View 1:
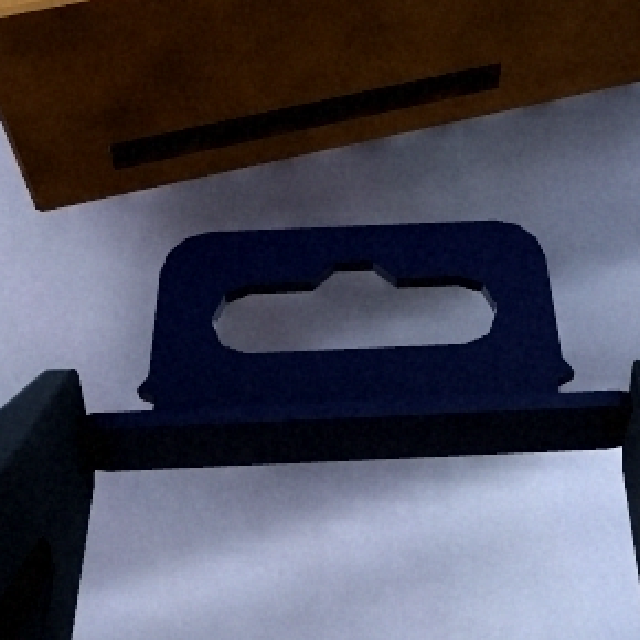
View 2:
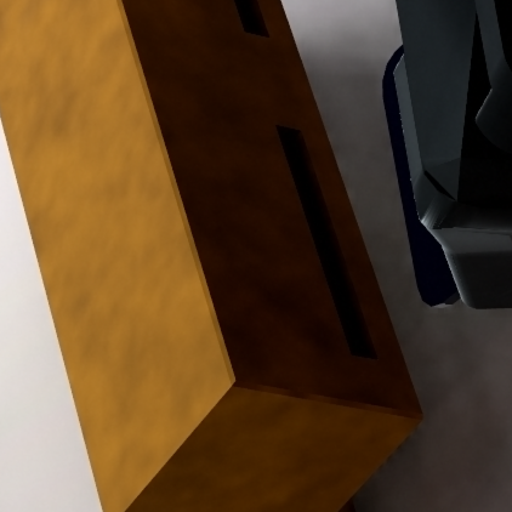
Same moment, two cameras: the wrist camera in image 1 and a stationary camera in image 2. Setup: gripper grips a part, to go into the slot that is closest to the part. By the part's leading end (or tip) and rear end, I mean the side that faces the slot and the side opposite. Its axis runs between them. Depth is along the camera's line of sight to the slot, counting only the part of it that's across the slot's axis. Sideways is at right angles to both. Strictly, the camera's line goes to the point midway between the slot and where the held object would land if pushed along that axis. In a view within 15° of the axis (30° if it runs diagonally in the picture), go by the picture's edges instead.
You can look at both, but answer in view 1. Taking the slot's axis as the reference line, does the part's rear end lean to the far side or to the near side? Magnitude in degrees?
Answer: Near side, 7°

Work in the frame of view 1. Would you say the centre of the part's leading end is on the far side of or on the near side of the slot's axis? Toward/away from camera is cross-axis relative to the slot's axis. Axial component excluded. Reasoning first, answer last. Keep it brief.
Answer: View 1: leading end at [352, 230], slot at [312, 115]
View 2: leading end at [405, 191], slot at [325, 239]
Let g be the gap along the axis, d the offset away from view 1's camera, and s the offset to the right in view 1
s ≈ 0.6 mm
In view 1 it looks 13.4 mm out along the axis: 0.82 g + 0.58 d = 13.4
In view 2 it looks 4.3 mm across the axis (right is positive): 0.62 d - 0.78 s = 4.3
Solving: g = 10.9 mm, d = 7.7 mm
Final answer: Far side

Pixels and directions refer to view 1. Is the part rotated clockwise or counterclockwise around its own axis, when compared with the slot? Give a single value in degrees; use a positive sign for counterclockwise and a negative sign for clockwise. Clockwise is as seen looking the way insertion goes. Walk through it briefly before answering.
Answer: Across its leading end, its midline runs from [180, 237] to [523, 223]
Matched to the slot, that would run from [180, 235] to [523, 226]
So it's rolled about 1° counterclockwise
Final answer: 1

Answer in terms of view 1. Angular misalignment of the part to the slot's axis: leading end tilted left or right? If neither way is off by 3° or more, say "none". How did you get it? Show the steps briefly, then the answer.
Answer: Leading end at [352, 230]
20 mm back along its center line: [357, 398]
If it were straight, that would be at [404, 400]
The difference has a component of 44.4 px left
At about 10.18 px/mm, that's 44.4 / 10.18 = 4.4 mm
Its rear end leans asin(4.4 / 20) = 13° that way, so its leading end points right
Final answer: Right

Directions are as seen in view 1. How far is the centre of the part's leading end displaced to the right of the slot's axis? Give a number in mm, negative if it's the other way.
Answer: 0.6

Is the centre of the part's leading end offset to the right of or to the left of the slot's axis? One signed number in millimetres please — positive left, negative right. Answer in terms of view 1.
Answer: -0.6
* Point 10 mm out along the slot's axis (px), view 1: [334, 190]
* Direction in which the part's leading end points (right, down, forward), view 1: [-0.04, -0.72, 0.69]
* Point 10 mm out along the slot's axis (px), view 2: [362, 195]
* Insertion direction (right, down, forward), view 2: [-0.48, 0.62, 0.61]
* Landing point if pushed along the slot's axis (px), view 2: [364, 239]
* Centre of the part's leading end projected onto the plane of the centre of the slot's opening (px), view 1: [328, 151]
